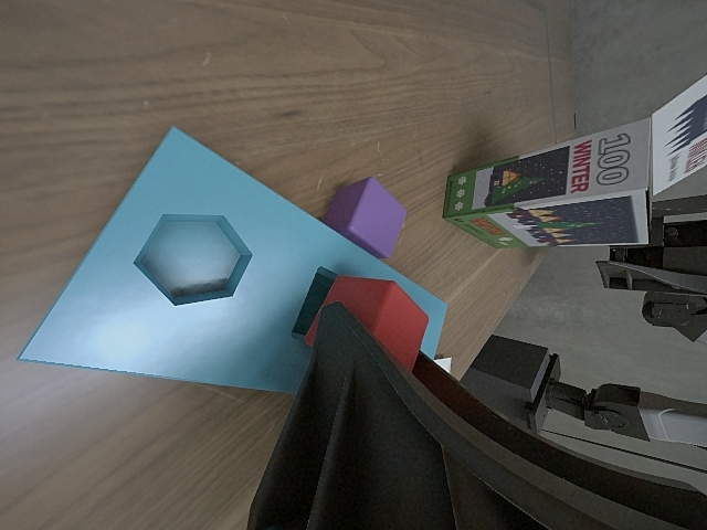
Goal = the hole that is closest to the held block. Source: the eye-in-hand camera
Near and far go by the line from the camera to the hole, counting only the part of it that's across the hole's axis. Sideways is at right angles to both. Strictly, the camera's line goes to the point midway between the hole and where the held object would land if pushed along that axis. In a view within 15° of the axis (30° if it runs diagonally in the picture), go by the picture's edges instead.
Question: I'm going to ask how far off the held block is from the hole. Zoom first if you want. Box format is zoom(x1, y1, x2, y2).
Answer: zoom(220, 200, 430, 410)
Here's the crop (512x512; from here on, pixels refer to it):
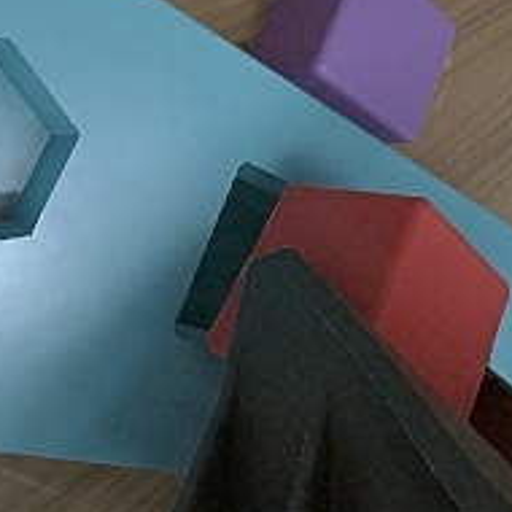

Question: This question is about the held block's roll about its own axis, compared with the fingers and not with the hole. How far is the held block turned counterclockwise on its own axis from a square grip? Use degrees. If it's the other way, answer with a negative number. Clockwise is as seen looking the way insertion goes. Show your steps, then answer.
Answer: Across its leading end, its midline runs from [262, 375] to [336, 221]
Square in the fingers, that would run from [271, 378] to [328, 216]
So it's rolled about 9° clockwise
So: -9

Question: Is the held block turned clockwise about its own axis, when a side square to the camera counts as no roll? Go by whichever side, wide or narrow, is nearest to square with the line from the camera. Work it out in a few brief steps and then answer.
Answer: Across its leading end, its midline runs from [262, 375] to [336, 221]
Square to the camera, that would run from [274, 379] to [326, 215]
So it's rolled about 12° clockwise
So: yes

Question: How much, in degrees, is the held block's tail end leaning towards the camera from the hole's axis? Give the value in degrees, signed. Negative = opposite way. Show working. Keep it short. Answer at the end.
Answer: Leading end at [301, 294]
30 mm back along its center line: [397, 325]
If it were straight, that would be at [387, 325]
The difference has a component of 9.8 px away from the camera
At about 3.38 px/mm, that's 9.8 / 3.38 = 2.9 mm
Its tail end leans asin(2.9 / 30) = 6° that way, so its leading end points towards the camera
So: -6

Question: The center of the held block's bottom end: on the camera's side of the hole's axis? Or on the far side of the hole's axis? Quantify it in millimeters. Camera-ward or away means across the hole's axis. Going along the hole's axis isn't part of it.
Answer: 5.5 mm to the far side

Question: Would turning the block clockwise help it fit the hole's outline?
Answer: No.
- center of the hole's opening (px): [278, 271]
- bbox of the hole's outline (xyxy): [169, 158, 364, 374]
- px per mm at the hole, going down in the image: 4.2
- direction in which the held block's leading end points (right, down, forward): [-0.69, -0.04, 0.72]
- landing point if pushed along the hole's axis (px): [290, 290]
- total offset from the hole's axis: 6.5 mm
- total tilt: 6 degrees
